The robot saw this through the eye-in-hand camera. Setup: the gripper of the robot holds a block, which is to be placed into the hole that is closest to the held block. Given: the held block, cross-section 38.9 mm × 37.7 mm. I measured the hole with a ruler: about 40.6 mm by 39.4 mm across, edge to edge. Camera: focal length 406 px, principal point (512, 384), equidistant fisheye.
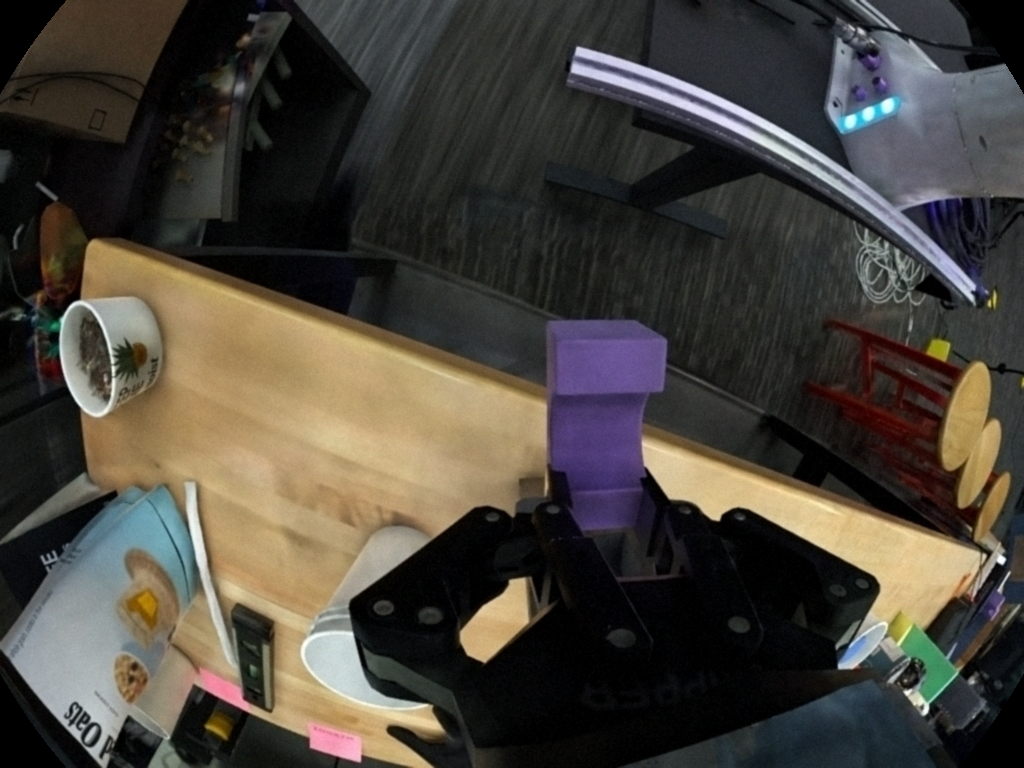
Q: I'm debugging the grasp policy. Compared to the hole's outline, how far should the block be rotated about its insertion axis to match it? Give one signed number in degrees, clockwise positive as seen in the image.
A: -2°
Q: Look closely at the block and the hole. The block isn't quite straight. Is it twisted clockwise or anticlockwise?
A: clockwise
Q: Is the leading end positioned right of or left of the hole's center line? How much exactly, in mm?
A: left, 3.0 mm
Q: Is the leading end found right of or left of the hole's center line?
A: left
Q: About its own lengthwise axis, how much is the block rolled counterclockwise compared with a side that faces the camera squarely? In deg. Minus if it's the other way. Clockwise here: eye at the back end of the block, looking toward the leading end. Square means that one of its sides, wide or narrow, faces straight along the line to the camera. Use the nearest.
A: +12
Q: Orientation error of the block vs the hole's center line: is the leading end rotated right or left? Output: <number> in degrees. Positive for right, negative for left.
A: -1
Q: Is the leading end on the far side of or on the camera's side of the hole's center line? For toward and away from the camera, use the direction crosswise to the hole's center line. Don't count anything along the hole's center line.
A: far side
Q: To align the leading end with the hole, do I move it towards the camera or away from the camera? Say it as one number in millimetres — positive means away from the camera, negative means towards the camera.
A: -4.3
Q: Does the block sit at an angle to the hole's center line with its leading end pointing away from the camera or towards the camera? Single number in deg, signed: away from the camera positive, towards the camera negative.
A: +2
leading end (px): (592, 502)
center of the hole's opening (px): (595, 561)
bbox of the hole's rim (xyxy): [548, 531, 648, 597]
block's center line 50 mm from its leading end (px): (599, 393)
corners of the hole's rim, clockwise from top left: (548, 539), (624, 531), (648, 585), (557, 597)
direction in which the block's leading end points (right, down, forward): [0.03, 0.95, 0.31]
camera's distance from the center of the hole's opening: 19.3 cm
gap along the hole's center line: 30.1 mm
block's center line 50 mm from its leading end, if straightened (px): (596, 392)
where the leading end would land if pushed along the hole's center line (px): (589, 555)
